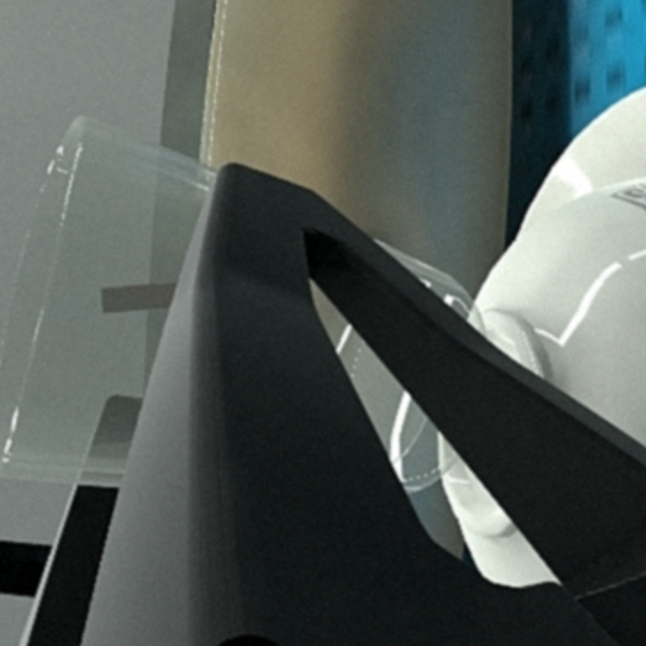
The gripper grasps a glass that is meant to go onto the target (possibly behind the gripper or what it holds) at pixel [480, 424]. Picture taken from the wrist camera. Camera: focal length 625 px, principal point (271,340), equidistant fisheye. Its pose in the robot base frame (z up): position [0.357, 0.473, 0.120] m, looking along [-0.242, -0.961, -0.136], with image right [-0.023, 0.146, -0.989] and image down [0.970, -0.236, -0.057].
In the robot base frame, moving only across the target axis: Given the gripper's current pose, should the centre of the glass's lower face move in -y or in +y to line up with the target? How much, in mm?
-y, 9.3 mm
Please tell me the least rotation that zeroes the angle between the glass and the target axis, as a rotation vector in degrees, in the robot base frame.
[22, 4, 0]
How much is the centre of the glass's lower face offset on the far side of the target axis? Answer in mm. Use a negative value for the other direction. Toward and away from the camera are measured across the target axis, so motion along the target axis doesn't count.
-8.3
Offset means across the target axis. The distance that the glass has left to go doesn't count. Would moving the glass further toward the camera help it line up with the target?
No
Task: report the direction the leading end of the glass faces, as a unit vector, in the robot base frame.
[0.07, -0.38, -0.92]
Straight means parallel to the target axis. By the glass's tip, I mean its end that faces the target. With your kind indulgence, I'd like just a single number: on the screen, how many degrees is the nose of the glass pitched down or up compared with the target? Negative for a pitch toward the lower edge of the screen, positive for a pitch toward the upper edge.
-7°
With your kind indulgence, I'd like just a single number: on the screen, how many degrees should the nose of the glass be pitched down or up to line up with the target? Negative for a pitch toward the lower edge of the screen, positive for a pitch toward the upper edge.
+7°
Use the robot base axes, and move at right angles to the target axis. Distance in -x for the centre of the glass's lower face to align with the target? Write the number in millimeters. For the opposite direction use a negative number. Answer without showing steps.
-5.9
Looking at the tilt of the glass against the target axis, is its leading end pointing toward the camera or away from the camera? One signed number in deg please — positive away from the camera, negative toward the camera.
21
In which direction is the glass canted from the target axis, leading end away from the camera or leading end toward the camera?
Away
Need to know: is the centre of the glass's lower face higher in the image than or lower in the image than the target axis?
Higher
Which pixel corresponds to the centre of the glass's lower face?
(409,383)
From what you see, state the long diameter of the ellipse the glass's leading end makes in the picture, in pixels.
221 px
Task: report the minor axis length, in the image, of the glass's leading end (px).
146 px
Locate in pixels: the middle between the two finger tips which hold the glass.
(193,309)
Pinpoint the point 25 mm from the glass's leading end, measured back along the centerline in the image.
(292,355)
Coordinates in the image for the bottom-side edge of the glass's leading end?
(394,493)
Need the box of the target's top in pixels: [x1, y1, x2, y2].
[435, 309, 541, 537]
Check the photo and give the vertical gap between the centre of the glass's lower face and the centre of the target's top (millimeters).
18.8 mm
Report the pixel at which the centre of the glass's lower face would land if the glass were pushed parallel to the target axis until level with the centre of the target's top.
(501,386)
